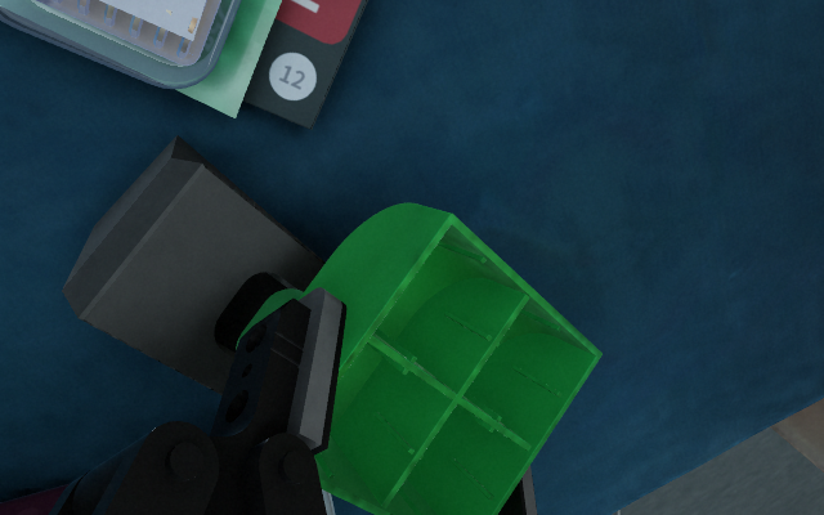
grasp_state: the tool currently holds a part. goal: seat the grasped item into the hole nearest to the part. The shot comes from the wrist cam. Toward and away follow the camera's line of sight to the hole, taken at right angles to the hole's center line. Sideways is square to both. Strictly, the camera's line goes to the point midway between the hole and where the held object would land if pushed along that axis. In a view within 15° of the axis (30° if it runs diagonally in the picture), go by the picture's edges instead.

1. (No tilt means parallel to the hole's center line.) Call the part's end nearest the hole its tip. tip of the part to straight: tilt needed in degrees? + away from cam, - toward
-6.7°
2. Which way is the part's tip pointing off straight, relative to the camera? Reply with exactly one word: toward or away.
away
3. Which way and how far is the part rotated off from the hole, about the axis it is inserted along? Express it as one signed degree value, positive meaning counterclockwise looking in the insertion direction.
+1.8°
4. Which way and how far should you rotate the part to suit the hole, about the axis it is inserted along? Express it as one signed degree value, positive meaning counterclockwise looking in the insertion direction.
-1.8°
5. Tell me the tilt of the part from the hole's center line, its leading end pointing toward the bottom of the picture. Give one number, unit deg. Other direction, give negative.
-6.5
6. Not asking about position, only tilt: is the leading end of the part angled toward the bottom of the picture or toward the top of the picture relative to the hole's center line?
Up
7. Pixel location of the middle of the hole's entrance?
(300, 345)
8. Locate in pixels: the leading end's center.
(329, 364)
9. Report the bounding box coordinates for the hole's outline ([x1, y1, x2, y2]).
[214, 271, 370, 410]
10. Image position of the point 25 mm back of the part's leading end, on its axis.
(360, 397)
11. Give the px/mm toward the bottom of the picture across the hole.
3.0
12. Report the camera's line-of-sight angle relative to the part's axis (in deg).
30.0°
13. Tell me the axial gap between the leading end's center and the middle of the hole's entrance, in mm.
20 mm
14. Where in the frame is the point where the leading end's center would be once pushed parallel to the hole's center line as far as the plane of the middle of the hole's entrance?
(300, 345)
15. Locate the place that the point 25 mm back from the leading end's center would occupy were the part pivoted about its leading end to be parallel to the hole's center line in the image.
(373, 393)
